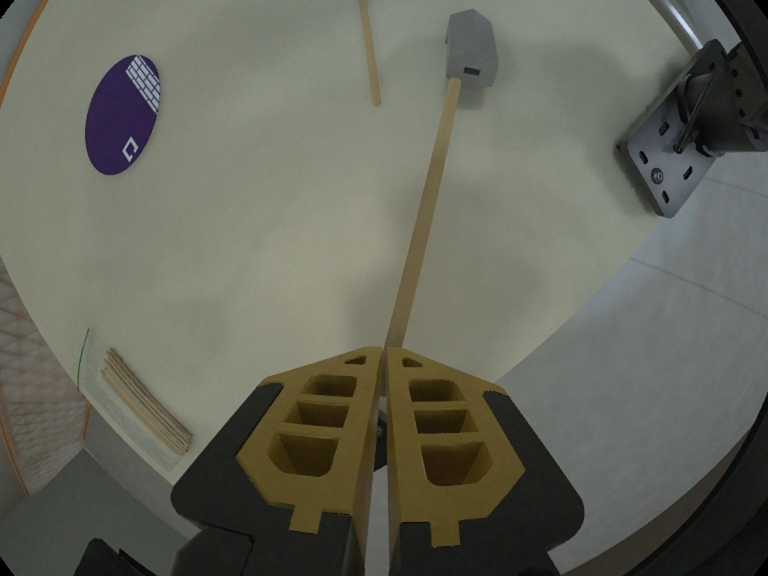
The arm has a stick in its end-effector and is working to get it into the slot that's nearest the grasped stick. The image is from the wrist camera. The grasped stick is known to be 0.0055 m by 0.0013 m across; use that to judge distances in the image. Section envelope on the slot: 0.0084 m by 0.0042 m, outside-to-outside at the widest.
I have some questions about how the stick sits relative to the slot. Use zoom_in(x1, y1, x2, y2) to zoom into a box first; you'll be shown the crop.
zoom_in(410, 40, 510, 140)
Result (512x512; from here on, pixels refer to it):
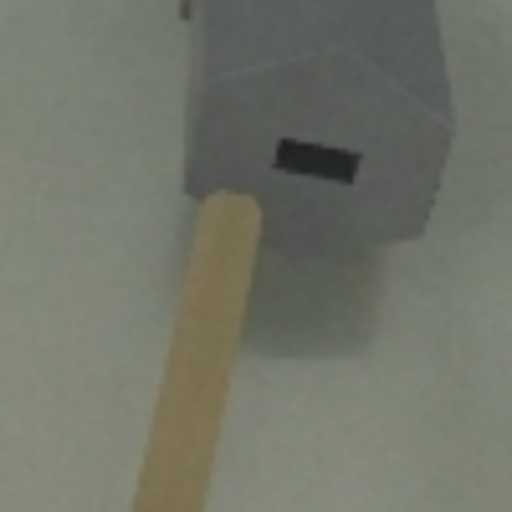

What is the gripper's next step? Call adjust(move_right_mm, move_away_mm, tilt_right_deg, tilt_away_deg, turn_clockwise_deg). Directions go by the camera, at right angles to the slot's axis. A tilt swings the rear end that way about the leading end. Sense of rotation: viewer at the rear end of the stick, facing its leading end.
adjust(7.9, 6.3, 7, -2, 0)
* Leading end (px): (235, 199)
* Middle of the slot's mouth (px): (317, 161)
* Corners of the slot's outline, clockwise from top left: (279, 137), (361, 153), (353, 184), (272, 168)
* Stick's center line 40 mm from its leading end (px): (169, 502)
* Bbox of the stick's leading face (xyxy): [208, 188, 261, 210]
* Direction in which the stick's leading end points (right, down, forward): [0.25, -0.95, 0.21]
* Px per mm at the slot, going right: 9.9
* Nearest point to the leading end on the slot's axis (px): (320, 253)
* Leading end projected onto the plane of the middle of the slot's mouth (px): (236, 109)
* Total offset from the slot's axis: 10.1 mm
